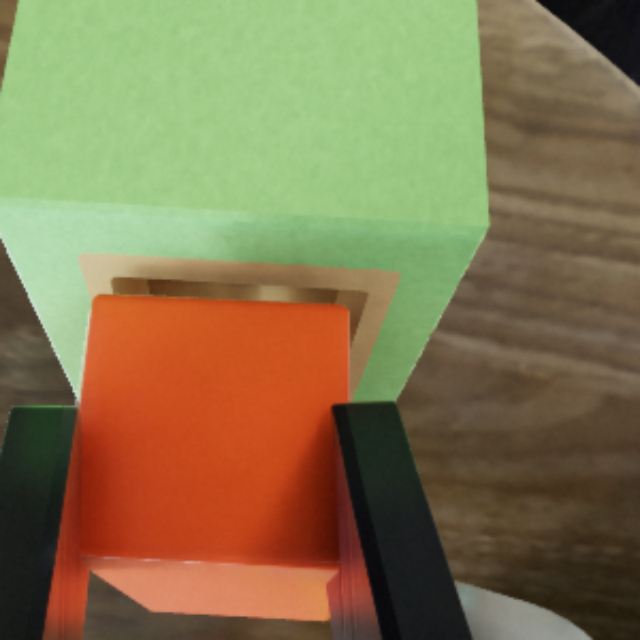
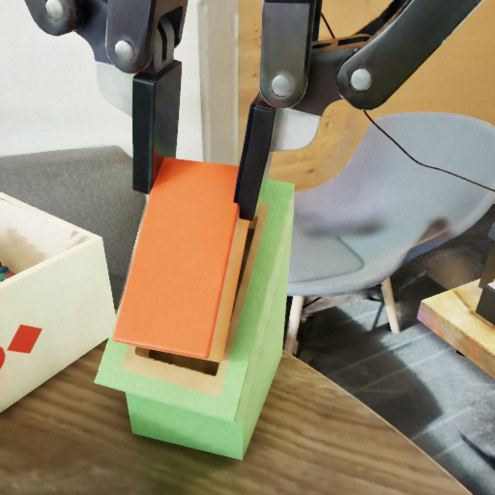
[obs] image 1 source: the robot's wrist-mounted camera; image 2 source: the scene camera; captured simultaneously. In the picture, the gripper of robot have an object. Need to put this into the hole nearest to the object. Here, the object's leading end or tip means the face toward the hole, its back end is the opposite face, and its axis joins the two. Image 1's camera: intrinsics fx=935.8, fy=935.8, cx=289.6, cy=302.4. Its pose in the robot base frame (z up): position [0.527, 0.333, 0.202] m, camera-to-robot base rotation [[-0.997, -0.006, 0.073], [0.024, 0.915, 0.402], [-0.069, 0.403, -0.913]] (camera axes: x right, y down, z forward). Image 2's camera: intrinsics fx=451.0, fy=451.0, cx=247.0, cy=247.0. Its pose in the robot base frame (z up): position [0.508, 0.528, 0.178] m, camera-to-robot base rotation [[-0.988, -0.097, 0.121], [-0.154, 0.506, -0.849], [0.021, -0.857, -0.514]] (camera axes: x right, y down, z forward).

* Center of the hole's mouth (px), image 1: (237, 370)
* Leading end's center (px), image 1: (236, 381)
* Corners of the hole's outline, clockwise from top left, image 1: (108, 276), (370, 291), (322, 432), (148, 423)
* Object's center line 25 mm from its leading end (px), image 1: (222, 563)
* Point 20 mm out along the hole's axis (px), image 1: (229, 507)
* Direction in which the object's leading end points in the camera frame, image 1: [0.05, -0.92, 0.40]
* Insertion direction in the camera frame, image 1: [0.03, -0.91, 0.40]
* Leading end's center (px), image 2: (199, 271)
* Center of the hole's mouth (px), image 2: (198, 283)
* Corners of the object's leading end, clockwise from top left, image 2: (179, 191), (253, 201), (222, 363), (141, 347)
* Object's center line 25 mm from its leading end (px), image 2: (182, 252)
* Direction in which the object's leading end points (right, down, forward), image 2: [0.11, 0.29, 0.95]
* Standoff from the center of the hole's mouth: 2.9 mm
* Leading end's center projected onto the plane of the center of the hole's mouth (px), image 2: (201, 273)
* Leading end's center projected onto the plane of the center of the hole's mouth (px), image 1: (238, 362)

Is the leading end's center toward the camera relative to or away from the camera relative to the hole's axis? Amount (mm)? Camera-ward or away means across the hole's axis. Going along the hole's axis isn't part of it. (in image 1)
Toward, 3.6 mm

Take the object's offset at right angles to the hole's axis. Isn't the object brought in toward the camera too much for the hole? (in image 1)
Yes

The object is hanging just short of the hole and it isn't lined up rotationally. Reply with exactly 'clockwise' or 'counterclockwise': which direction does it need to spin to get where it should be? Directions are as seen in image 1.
clockwise

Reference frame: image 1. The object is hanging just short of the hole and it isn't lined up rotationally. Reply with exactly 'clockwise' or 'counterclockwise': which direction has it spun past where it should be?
counterclockwise

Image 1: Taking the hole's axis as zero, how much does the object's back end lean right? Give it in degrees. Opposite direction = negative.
-1

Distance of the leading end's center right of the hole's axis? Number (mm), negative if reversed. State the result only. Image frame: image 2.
+0.9

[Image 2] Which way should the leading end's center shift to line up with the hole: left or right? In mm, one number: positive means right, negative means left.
-0.9
